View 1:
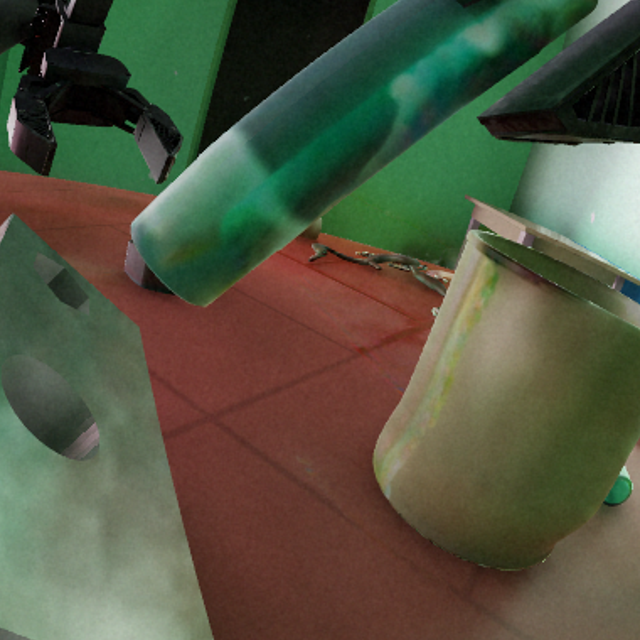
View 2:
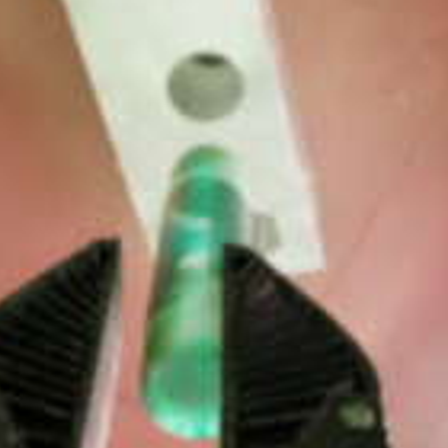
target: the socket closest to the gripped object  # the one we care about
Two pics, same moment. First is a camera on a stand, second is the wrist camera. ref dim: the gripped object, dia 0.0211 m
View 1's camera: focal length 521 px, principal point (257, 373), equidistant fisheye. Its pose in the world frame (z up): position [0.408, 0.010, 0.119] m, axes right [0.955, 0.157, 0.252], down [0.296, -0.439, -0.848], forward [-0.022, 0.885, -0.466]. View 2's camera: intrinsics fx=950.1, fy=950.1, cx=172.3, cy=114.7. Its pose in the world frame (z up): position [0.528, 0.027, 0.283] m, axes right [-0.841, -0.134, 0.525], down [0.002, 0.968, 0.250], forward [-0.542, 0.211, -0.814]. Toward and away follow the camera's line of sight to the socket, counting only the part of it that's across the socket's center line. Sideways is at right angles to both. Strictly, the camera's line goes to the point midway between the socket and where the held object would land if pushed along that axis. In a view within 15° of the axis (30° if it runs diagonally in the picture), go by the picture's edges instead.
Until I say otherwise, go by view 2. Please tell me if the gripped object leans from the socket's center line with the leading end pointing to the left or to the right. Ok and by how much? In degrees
Left, 1°
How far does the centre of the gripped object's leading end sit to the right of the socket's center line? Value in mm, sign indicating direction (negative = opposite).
3.5
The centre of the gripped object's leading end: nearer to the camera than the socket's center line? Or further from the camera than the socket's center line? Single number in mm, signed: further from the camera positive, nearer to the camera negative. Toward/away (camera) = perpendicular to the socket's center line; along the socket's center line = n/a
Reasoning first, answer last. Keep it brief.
View 2: leading end at (208, 178), socket at (205, 87)
View 1: leading end at (168, 265), socket at (52, 405)
Let g be the gap along the axis, d the offset away from view 2's camera, and s the offset to the right in view 2
s ≈ 3.5 mm
In view 2 it looks 23.5 mm out along the axis: 0.43 g + 0.9 d - 0.01 s = 23.5
In view 1 it looks 30.9 mm out along the axis: 0.88 g + 0.47 d - 0.03 s = 30.9
Solving: g = 28.6 mm, d = 12.5 mm
Final answer: 12.5
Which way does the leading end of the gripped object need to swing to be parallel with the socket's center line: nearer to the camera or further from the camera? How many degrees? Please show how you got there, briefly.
If it were straight, the gripped object would be seen about 31° from end-on
It's seen about 23° from end-on
Its tail end leans 31 - 23 = 8° nearer to the camera, so its leading end points further from the camera
Final answer: Nearer, 8°
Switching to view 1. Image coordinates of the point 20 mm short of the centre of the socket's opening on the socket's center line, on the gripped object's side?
(136, 327)
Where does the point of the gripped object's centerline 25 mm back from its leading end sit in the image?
(278, 170)
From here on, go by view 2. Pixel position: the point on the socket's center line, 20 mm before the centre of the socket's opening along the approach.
(201, 120)
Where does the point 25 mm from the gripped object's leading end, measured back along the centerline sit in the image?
(206, 220)
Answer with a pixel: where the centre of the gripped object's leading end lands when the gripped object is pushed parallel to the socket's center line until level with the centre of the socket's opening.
(213, 128)
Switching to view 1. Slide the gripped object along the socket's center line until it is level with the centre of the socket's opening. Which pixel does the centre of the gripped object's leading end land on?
(58, 367)
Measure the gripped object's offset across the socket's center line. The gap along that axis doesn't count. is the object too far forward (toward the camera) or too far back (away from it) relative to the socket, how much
too far back, 12.4 mm
